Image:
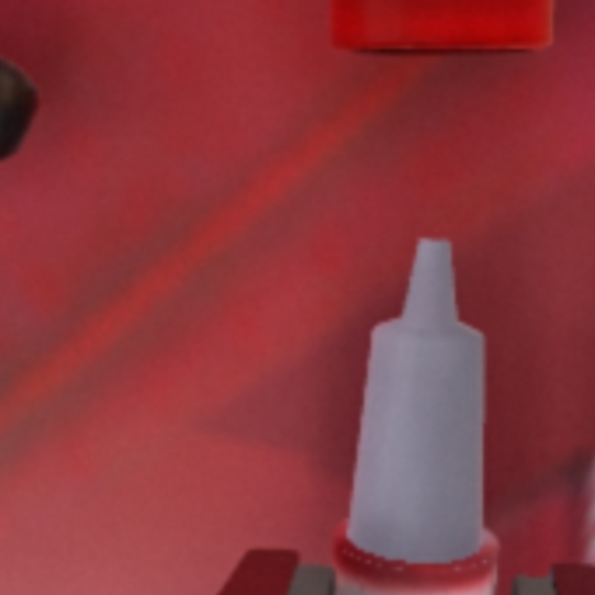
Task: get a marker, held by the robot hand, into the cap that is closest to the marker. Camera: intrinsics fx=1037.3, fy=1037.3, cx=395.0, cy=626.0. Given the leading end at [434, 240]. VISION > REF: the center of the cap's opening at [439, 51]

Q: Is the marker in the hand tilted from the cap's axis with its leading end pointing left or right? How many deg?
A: 4° right

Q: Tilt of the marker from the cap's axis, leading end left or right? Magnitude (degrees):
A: 4° right
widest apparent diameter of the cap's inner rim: 187 px
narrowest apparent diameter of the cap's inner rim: 6 px
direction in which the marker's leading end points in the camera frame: [0.06, -0.90, -0.43]
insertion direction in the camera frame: [-0.01, -0.89, -0.46]
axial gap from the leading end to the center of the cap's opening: 13 mm
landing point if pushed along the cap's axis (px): [437, 50]
